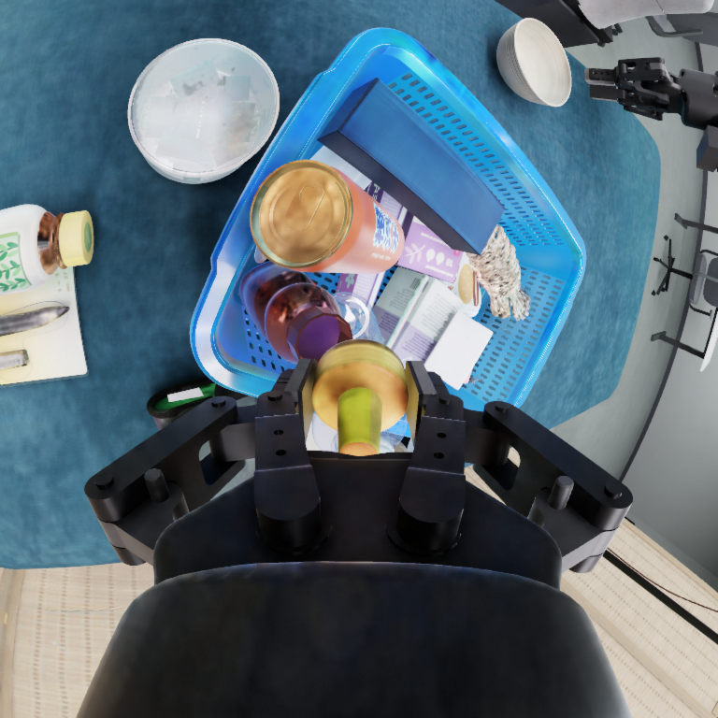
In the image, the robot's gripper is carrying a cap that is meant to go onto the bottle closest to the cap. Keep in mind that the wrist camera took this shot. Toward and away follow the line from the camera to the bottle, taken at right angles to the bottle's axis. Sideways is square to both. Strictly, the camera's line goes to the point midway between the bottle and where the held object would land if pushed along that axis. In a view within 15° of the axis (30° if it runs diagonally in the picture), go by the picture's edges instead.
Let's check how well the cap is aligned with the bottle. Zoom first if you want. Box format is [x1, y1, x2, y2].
[250, 200, 520, 470]
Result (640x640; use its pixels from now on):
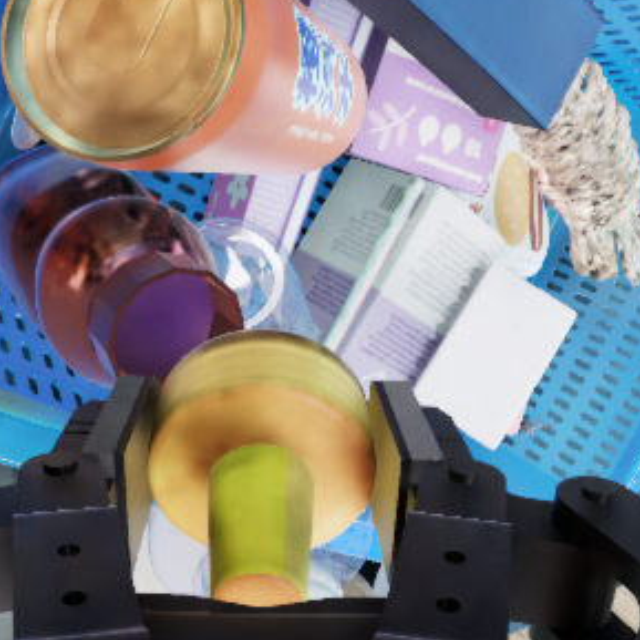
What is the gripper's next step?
Tilt the cap's back end 27 degrees toward the top of the picture and 12 degrees further from the camera, pivoting on its leading end. Then push it straight on.
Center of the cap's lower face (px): (262, 416)
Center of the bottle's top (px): (178, 338)
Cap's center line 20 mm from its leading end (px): (261, 484)
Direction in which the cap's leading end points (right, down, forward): [0.01, -0.55, 0.83]
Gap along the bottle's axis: 0.0434 m
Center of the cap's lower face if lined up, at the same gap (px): (262, 414)
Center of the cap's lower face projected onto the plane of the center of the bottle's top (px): (177, 340)
